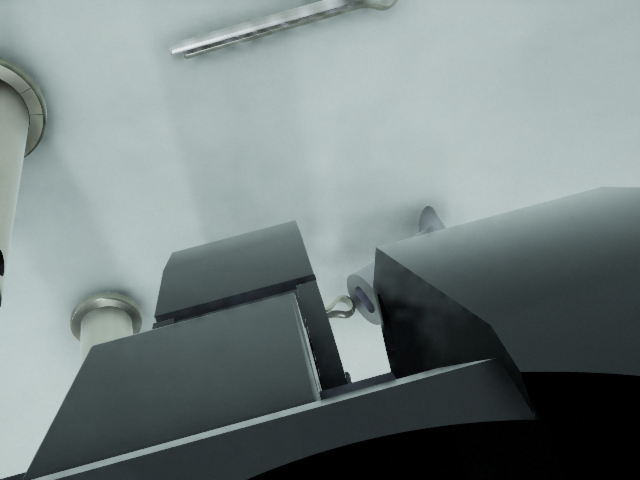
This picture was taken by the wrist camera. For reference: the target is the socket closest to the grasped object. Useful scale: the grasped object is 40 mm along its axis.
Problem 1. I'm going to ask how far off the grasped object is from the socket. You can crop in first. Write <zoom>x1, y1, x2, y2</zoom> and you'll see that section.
<zoom>310, 250, 410, 350</zoom>
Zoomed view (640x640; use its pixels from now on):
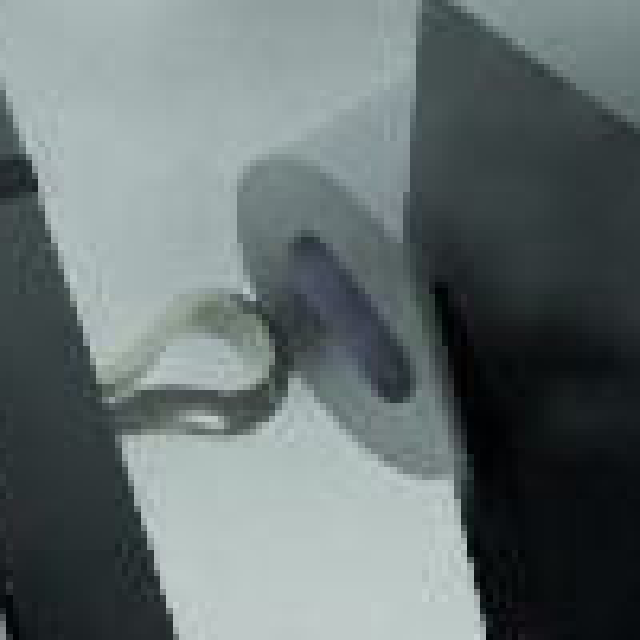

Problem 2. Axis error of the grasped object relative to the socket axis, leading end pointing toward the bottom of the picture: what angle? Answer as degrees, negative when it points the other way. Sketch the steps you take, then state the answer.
Leading end at [282, 338]
10 mm back along its center line: [73, 415]
If it were straight, that would be at [93, 455]
The difference has a component of 44.6 px toward the top of the picture
At about 24.52 px/mm, that's 44.6 / 24.52 = 1.8 mm
Its rear end leans asin(1.8 / 10) = 10° that way, so its leading end points toward the bottom of the picture
So: +10

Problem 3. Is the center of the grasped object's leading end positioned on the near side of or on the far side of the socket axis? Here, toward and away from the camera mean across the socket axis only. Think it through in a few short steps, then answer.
Leading end at [282, 338], socket at [351, 318]
Gap along the axis ≈ 0.1 mm
Pushed straight in, it lands at [283, 337]
Its miss has a component of 66.9 px to the far side
Scale that way ≈ 10.19 px/mm
Offset = 66.9 / 10.19 = 6.6 mm
So: Far side
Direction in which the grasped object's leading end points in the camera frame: [0.87, -0.28, 0.39]
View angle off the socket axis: 65°
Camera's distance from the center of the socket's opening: 19.2 cm
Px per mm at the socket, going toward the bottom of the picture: 24.8
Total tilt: 10°
